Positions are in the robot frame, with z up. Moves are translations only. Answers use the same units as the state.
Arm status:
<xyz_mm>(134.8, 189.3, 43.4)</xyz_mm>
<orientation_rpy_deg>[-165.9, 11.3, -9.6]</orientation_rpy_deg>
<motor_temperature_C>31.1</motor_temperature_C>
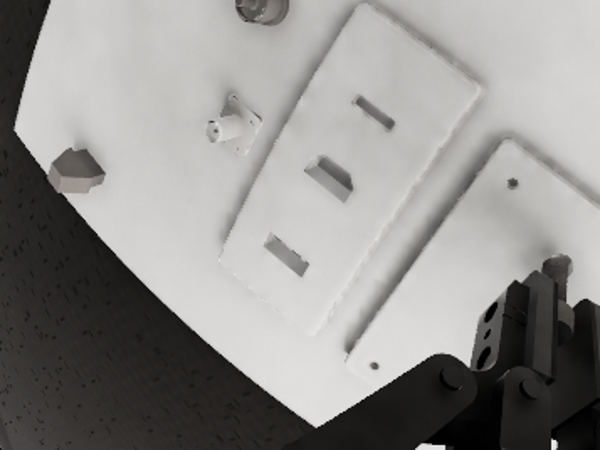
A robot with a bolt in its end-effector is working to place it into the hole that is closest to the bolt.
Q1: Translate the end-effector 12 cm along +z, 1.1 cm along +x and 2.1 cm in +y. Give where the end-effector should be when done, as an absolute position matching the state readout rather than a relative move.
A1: (145.8, 210.3, 163.4)
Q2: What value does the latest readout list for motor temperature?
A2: 31.1 C
